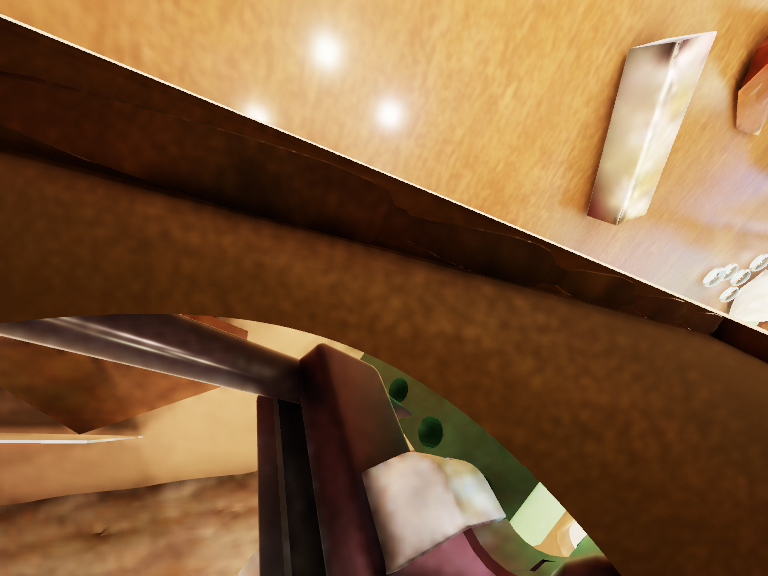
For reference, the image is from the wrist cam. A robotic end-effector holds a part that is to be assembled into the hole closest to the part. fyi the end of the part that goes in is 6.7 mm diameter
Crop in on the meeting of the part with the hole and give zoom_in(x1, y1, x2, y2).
zoom_in(380, 380, 480, 480)
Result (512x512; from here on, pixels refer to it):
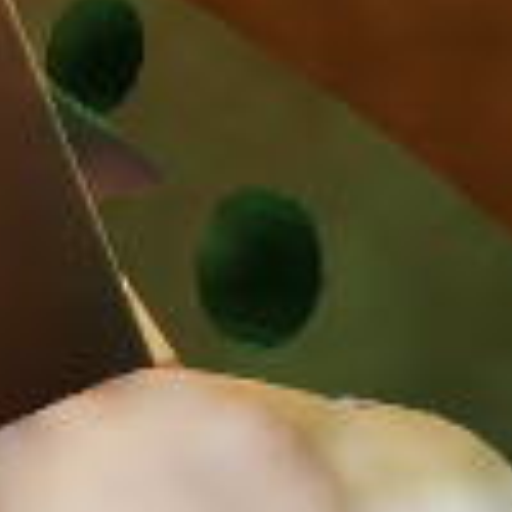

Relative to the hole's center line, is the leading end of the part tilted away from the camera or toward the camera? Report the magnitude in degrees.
Away, 7°

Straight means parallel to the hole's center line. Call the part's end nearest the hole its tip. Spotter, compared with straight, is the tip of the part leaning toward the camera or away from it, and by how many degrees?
Away from the camera, 7°

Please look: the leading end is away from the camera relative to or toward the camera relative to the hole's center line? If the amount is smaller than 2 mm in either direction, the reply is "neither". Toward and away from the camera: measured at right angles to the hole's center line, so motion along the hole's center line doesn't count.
Away

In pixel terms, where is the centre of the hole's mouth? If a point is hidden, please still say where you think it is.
(257, 265)

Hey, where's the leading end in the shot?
(151, 177)

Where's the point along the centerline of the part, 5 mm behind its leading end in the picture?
(109, 164)

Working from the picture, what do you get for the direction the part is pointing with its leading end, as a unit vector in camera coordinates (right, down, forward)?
[0.58, 0.46, 0.68]

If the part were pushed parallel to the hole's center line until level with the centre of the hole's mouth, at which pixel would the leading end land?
(234, 202)

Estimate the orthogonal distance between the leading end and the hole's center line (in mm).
4.3 mm
